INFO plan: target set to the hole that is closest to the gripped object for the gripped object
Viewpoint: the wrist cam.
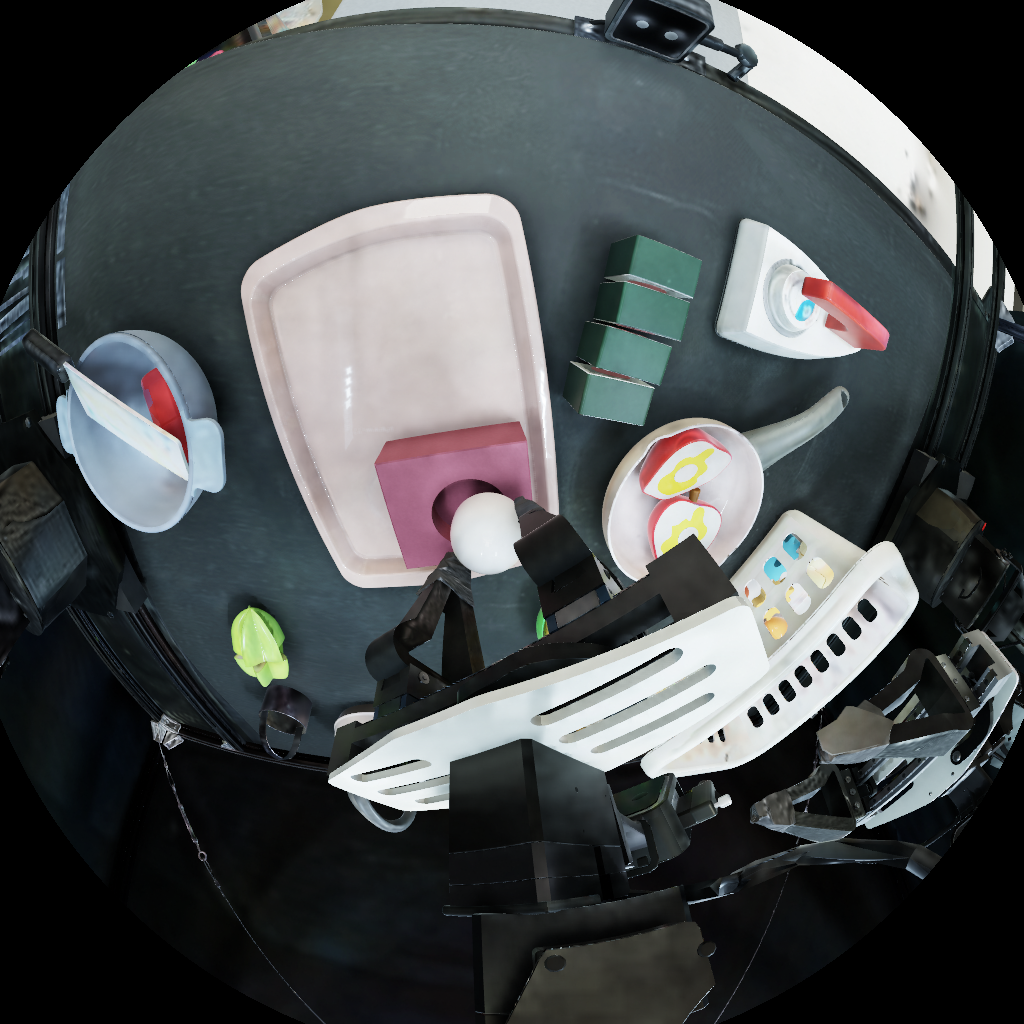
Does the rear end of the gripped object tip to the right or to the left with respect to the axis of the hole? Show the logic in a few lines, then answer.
Leading end at (490, 526)
30 mm back along its center line: (485, 556)
If it were straight, that would be at (493, 563)
The difference has a component of 7.8 px to the left
At about 2.25 px/mm, that's 7.8 / 2.25 = 3.5 mm
Its rear end leans asin(3.5 / 30) = 7° that way, so its leading end points to the right
So: Left
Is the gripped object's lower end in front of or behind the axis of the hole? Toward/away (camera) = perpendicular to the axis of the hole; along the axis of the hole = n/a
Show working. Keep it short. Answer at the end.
Leading end at (490, 526), hole at (470, 514)
Gap along the axis ≈ 6.6 mm
Pushed straight in, it lands at (489, 520)
Its miss has a component of 6.7 px away from the viewer
Scale that way ≈ 1.62 px/mm
Offset = 6.7 / 1.62 = 4.1 mm
So: Behind
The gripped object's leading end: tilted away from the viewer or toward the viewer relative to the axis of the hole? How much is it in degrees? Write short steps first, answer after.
If it were straight, the gripped object would be seen about 34° from end-on
It's seen about 26° from end-on
Its rear end leans 34 - 26 = 8° toward the viewer, so its leading end points away from the viewer
So: 8° away
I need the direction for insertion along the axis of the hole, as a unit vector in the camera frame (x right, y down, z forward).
[-0.10, -0.52, 0.85]
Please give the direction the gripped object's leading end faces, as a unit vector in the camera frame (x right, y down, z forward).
[0.02, -0.40, 0.92]
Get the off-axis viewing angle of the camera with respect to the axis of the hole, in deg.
32
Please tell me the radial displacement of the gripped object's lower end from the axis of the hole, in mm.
10.4
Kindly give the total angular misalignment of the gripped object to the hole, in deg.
10
